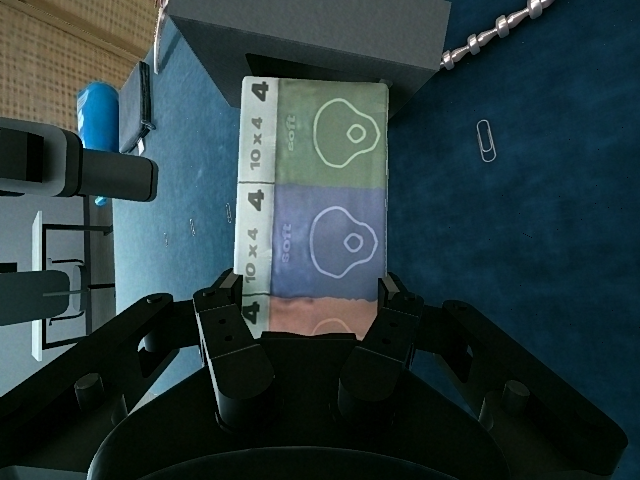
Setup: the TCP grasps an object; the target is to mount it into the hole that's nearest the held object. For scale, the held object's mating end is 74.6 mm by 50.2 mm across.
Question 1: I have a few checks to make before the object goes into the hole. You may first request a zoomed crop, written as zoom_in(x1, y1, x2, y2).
zoom_in(130, 0, 510, 380)
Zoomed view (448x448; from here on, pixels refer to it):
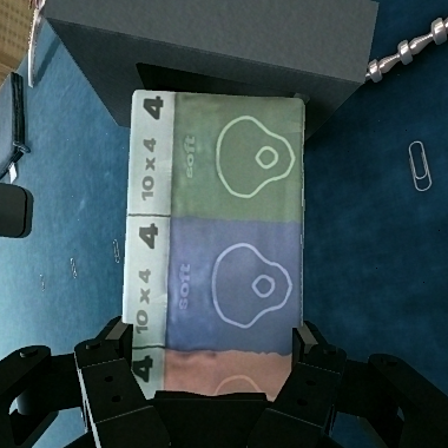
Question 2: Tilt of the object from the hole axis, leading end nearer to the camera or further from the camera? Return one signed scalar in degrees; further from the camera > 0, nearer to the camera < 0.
9
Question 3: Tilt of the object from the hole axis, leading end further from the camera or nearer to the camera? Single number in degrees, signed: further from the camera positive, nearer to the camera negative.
9
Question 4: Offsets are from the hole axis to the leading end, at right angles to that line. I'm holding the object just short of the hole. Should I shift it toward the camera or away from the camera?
I should shift it away from the camera.
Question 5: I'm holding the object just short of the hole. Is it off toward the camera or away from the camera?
It's off toward the camera.
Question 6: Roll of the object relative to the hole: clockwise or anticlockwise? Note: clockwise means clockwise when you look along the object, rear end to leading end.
Anticlockwise
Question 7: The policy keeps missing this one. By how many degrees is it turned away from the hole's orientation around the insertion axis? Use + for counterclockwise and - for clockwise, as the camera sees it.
4°
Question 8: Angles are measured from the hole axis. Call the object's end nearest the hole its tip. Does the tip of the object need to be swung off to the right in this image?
Yes.
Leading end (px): [218, 121]
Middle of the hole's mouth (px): [221, 106]
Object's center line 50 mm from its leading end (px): [215, 220]
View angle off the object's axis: 61 degrees
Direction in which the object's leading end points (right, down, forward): [0.03, -1.00, 0.04]
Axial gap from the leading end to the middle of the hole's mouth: 9.7 mm
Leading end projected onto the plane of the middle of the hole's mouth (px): [221, 101]
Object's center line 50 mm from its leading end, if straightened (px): [204, 222]
